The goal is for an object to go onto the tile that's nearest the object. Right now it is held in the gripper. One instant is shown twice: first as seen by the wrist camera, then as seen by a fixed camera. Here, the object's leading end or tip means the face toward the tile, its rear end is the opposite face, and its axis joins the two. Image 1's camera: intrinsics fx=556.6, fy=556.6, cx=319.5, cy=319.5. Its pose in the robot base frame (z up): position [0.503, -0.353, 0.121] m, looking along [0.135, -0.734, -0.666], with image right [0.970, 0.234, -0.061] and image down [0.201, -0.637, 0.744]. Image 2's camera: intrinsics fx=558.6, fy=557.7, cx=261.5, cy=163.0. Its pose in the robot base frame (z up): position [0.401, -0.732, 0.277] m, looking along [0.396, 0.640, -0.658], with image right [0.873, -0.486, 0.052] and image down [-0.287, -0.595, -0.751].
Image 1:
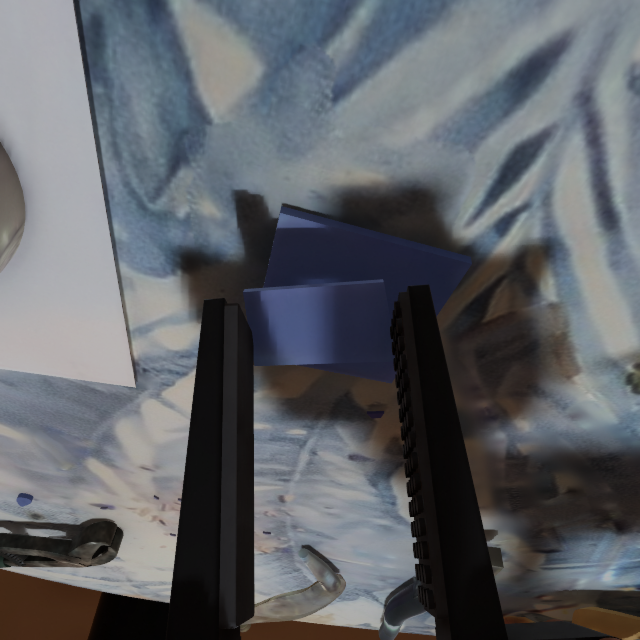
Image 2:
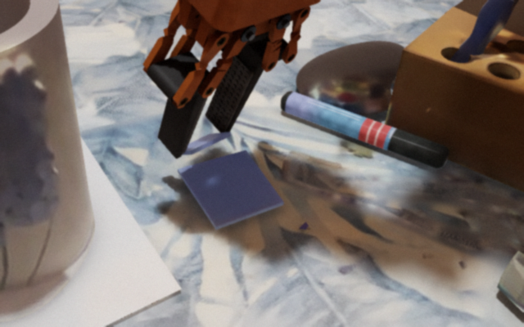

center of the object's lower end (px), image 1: (321, 323)
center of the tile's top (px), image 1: (348, 312)
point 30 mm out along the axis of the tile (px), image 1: (345, 392)
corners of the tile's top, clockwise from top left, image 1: (279, 212), (475, 258), (397, 385), (246, 355)
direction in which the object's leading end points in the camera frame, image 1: [0.01, -0.30, 0.95]
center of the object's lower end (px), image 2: (203, 145)
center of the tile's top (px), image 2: (231, 184)
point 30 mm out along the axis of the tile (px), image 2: (231, 152)
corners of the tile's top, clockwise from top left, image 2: (177, 169), (244, 148), (287, 201), (215, 227)
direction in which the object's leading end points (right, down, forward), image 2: [0.27, 0.92, 0.27]
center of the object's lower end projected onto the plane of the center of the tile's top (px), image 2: (203, 172)
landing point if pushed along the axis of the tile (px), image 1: (327, 256)
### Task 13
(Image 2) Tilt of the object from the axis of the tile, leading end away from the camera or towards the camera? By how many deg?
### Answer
towards, 26.3°
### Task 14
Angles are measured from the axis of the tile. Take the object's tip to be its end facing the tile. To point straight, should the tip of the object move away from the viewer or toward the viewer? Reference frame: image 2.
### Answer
away
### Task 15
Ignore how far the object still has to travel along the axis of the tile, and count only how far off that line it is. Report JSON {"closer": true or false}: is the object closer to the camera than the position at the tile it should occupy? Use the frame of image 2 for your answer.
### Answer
{"closer": false}
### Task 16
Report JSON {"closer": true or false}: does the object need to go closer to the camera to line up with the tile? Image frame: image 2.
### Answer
{"closer": true}
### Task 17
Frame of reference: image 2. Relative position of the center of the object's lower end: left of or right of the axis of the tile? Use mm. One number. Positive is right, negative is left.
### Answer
-19.6
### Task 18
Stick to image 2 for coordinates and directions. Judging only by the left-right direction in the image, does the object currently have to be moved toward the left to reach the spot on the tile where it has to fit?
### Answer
No
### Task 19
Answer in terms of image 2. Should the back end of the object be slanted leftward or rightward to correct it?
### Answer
It should be slanted rightward.
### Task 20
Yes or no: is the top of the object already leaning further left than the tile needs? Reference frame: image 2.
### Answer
yes
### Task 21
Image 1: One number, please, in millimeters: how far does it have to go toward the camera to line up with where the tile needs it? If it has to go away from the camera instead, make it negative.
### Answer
-22.6 mm
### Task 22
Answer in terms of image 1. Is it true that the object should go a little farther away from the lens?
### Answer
Yes
